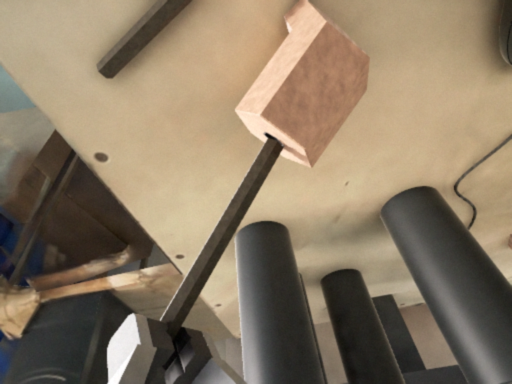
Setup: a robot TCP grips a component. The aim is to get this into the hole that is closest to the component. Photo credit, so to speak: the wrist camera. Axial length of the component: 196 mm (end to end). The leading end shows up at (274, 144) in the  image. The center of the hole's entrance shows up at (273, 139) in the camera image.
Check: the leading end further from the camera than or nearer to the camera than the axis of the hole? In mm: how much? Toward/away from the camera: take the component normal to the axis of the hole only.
Hard to tell from this view: somewhere between 6.0 mm nearer and 4.0 mm further. A closer look or another angle would help.

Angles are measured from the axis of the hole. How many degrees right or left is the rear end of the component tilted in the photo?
5° right.

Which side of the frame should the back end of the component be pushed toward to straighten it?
Left

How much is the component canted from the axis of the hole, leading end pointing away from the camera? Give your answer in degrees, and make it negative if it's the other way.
9

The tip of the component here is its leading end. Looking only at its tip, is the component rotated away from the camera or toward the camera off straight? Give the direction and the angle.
Away from the camera, 9°

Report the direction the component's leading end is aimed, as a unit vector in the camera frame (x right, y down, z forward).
[0.49, -0.85, 0.18]

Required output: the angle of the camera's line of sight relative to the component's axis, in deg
69 degrees

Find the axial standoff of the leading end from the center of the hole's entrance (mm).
1.9 mm

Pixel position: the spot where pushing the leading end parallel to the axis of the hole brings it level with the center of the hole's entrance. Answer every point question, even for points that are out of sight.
(276, 140)

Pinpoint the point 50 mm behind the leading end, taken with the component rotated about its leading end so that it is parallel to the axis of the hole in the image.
(215, 227)

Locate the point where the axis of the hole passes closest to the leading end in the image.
(271, 143)
